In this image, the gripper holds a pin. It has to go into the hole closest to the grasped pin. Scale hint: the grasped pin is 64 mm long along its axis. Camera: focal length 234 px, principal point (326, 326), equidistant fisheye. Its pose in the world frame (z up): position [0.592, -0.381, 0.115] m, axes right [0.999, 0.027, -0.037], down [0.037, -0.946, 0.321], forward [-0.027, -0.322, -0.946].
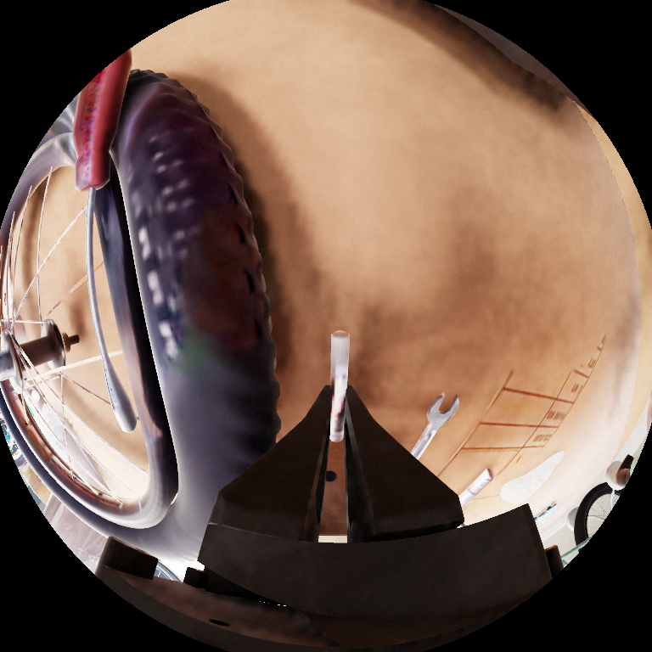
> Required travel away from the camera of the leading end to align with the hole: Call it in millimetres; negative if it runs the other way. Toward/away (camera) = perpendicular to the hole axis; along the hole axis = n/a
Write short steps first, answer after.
Leading end at (336, 438), hole at (329, 476)
Gap along the axis ≈ 25.4 mm
Pushed straight in, it lands at (334, 465)
Its miss has a component of 11.2 px away from the camera
Scale that way ≈ 1.27 px/mm
Offset = 11.2 / 1.27 = 8.8 mm
Final answer: -8.8

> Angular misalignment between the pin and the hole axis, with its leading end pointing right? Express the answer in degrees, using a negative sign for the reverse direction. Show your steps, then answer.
Leading end at (336, 438)
50 mm back along its center line: (339, 363)
If it were straight, that would be at (341, 357)
The difference has a component of 2.1 px left
At about 2.34 px/mm, that's 2.1 / 2.34 = 0.9 mm
Its back end leans asin(0.9 / 50) = 1° that way, so its leading end points right
Final answer: +1

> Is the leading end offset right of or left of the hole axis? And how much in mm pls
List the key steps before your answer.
Leading end at (336, 438), hole at (329, 476)
Gap along the axis ≈ 25.4 mm
Pushed straight in, it lands at (334, 465)
Its miss has a component of 3.6 px right
Scale that way ≈ 1.67 px/mm
Offset = 3.6 / 1.67 = 2.2 mm
Final answer: Right, 2.2 mm

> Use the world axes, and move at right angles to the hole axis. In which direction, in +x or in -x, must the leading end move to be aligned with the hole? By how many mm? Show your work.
Move right ≈ -2.2 mm, along [1.00, 0.00, 0.04]
Move away from the camera ≈ -8.8 mm, along [0.04, 0.00, -1.00]
x: -2.2 × 1.0 + -8.8 × 0.04 = -2.6 mm
Final answer: -x, 2.6 mm

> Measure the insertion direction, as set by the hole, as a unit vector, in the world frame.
[0.00, -1.00, 0.00]

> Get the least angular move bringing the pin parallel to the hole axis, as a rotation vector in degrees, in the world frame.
[-6, 0, -1]

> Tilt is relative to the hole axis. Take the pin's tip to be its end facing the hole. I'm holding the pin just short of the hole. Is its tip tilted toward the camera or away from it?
Away from the camera.

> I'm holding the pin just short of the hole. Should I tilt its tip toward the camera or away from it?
Toward the camera.

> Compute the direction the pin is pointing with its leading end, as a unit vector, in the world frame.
[0.02, -0.99, -0.10]
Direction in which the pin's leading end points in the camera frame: [0.00, 0.91, 0.42]
